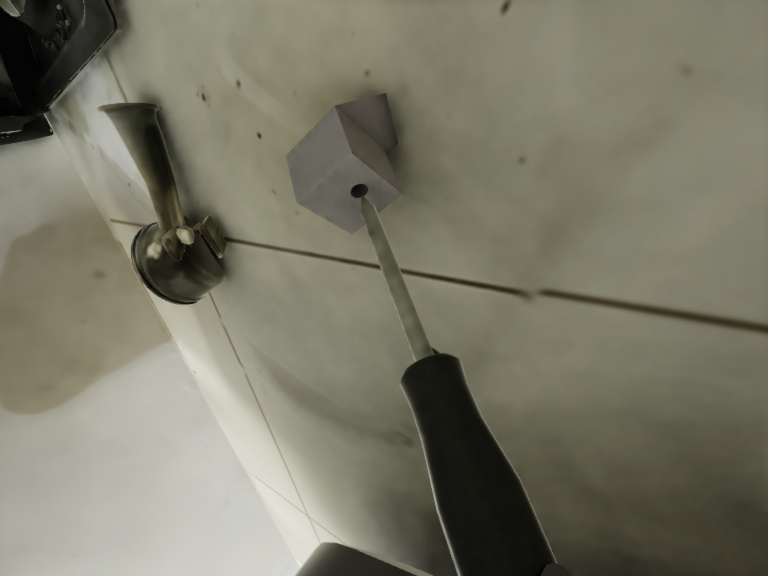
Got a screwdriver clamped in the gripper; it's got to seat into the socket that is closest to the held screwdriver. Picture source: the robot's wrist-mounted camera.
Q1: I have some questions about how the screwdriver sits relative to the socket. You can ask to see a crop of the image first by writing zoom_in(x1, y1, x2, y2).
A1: zoom_in(290, 130, 420, 260)
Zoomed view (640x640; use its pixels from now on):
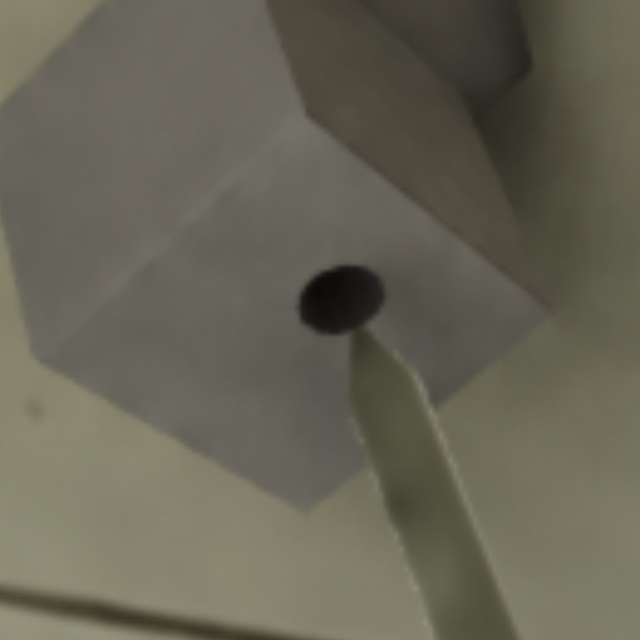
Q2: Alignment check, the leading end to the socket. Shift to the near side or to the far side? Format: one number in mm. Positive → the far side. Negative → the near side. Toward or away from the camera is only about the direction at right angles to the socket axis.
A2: +3.3
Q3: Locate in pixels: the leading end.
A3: [360, 331]
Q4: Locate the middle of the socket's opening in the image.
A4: [341, 300]
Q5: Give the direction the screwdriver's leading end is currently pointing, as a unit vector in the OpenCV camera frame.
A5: [-0.29, -0.81, 0.52]
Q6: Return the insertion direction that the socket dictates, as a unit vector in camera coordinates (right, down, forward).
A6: [-0.27, -0.81, 0.52]
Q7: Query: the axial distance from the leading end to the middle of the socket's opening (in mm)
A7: 6.7
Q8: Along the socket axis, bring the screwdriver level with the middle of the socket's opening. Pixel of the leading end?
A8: [336, 265]
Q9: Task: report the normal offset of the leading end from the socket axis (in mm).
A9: 3.3
